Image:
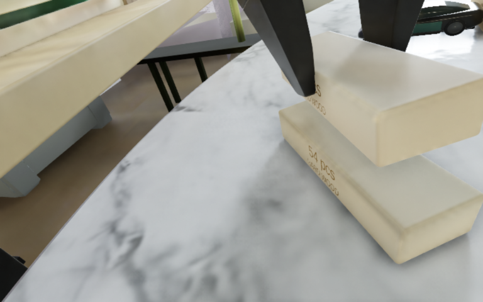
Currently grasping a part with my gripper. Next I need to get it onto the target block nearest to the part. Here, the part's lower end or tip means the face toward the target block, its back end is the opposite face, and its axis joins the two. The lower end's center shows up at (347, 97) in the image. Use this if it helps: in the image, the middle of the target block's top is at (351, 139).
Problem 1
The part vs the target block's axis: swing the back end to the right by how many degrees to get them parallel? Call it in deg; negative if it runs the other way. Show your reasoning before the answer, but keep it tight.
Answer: Lower end at (347, 97)
10 mm back along its center line: (345, 70)
If it were straight, that would be at (347, 70)
The difference has a component of 1.6 px to the left
At about 3.3 px/mm, that's 1.6 / 3.3 = 0.5 mm
Its back end leans asin(0.5 / 10) = 3° that way, so its lower end points to the right
Answer: 3
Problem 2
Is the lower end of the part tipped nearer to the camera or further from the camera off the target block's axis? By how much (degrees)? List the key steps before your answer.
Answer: If it were straight, the part would be seen about 61° from end-on
It's seen about 64° from end-on
Its back end leans 64 - 61 = 3° further from the camera, so its lower end points nearer to the camera
Answer: 3° nearer
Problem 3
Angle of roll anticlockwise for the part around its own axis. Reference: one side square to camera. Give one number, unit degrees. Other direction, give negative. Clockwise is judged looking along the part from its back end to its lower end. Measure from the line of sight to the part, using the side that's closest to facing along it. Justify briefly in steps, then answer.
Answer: Across its lower end, its midline runs from (313, 109) to (381, 86)
Square to the camera, that would run from (311, 102) to (388, 92)
So it's rolled about 26° anticlockwise
Answer: 26
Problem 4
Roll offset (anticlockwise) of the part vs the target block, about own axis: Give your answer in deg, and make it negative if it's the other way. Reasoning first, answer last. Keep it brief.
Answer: Across its lower end, its midline runs from (313, 109) to (381, 86)
Matched to the target block, that would run from (315, 110) to (378, 85)
So it's rolled about 7° clockwise
Answer: -7
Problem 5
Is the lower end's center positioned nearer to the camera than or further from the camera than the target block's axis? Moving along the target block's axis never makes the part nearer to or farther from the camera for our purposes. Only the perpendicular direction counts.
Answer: further
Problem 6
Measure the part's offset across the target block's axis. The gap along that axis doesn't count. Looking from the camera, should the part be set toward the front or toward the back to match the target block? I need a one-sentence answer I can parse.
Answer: It should be set toward the front.
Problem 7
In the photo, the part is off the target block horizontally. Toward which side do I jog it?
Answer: The right side
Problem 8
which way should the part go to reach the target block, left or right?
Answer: right
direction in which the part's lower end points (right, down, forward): [0.27, 0.80, 0.53]
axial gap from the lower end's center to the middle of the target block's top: 12.4 mm
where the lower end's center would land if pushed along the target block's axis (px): (347, 127)
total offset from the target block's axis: 7.5 mm
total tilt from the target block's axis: 4°
